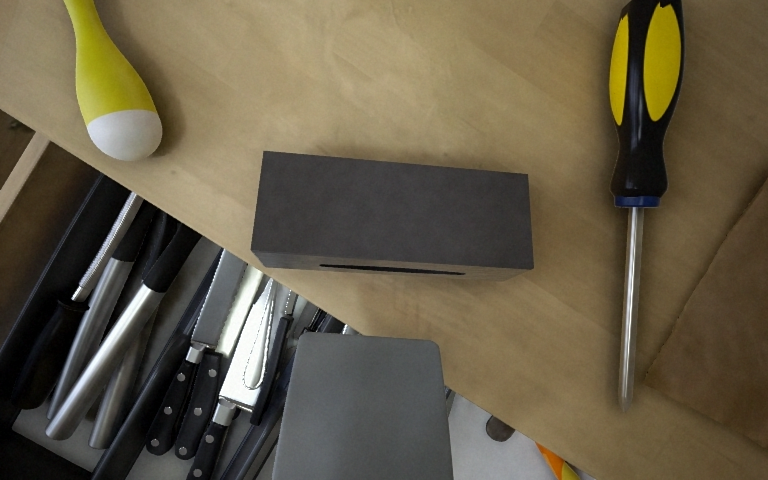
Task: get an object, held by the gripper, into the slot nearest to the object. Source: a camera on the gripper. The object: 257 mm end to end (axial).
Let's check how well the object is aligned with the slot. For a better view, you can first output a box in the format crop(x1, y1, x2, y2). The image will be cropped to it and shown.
crop(170, 100, 550, 480)
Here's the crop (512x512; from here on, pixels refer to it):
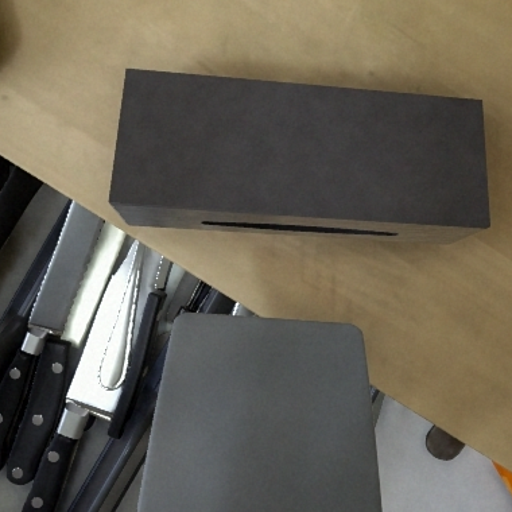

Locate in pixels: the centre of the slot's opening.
(301, 228)

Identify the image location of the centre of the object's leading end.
(269, 317)

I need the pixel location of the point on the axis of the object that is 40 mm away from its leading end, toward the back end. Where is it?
(264, 470)

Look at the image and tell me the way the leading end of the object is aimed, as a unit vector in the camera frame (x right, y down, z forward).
[0.01, -0.78, 0.62]

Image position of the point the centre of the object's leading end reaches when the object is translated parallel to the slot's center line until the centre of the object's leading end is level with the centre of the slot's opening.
(273, 226)

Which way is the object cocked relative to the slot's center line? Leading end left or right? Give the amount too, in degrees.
left, 1°

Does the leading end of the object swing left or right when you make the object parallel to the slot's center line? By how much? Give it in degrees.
right, 1°

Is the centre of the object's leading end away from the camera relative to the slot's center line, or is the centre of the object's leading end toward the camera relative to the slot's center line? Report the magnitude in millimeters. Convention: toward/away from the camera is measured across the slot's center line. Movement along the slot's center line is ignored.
toward, 1.8 mm

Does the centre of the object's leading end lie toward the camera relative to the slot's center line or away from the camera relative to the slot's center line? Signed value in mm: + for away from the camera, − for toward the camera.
-1.8

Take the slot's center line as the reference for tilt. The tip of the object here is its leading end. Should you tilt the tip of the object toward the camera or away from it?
toward

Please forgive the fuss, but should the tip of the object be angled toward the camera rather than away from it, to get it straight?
Yes
